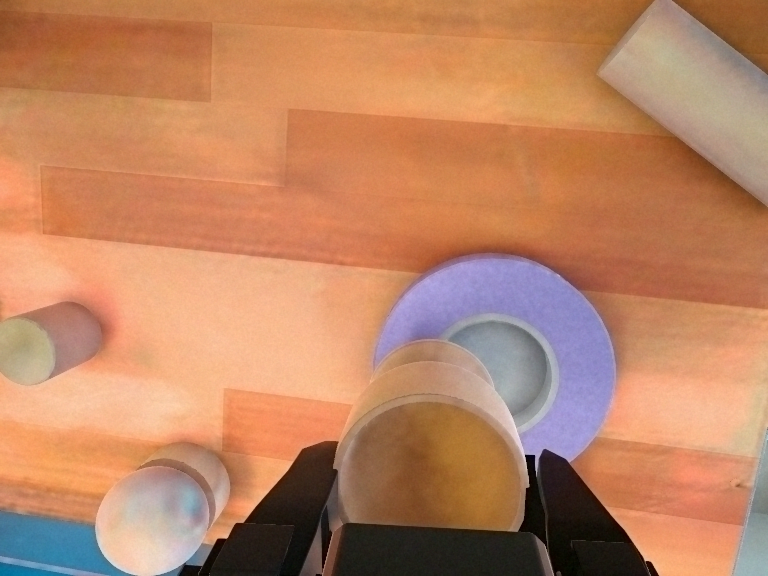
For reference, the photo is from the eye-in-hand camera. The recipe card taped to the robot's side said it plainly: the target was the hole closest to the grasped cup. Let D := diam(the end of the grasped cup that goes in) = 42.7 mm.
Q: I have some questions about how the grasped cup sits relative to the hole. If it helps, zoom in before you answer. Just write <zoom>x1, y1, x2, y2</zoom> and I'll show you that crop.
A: <zoom>250, 216, 610, 576</zoom>
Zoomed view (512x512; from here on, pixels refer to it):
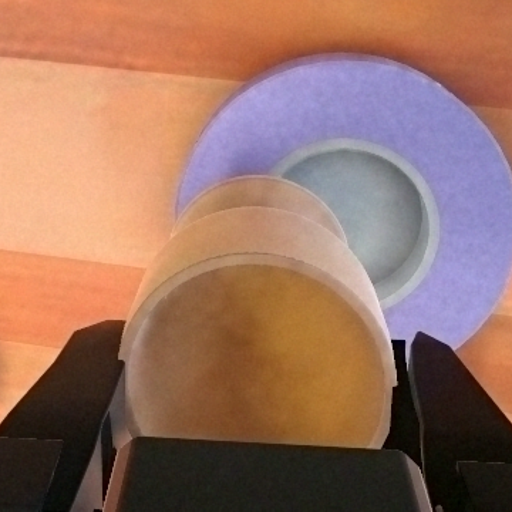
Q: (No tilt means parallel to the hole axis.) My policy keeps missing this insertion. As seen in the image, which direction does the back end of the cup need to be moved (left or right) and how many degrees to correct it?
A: Left, 2 degrees
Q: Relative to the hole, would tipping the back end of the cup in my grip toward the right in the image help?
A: No
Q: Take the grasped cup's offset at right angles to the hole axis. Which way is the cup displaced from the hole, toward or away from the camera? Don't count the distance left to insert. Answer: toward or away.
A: toward
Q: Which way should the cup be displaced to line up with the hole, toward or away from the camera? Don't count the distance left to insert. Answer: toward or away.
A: away
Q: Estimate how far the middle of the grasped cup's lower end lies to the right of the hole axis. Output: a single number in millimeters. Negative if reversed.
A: -21.5
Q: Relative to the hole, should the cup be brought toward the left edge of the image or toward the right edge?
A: It should be brought toward the right edge.
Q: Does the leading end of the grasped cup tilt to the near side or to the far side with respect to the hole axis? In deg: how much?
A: 1 degree to the far side
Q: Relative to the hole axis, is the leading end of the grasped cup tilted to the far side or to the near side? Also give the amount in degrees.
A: 1 degree to the far side
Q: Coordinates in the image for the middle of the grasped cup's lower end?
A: (257, 262)
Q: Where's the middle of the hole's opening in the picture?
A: (342, 229)
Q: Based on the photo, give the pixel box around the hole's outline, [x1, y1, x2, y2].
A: [258, 148, 429, 308]
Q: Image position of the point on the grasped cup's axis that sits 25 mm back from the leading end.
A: (256, 308)
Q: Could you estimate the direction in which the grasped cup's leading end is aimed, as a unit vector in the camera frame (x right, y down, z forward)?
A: [0.10, -0.16, 0.98]
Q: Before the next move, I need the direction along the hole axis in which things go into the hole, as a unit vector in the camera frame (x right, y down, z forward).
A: [0.12, -0.19, 0.98]
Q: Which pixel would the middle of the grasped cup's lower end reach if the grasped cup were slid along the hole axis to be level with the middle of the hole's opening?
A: (260, 225)
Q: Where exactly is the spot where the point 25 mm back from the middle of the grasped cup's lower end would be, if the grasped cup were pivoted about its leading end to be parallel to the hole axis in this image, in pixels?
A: (252, 310)
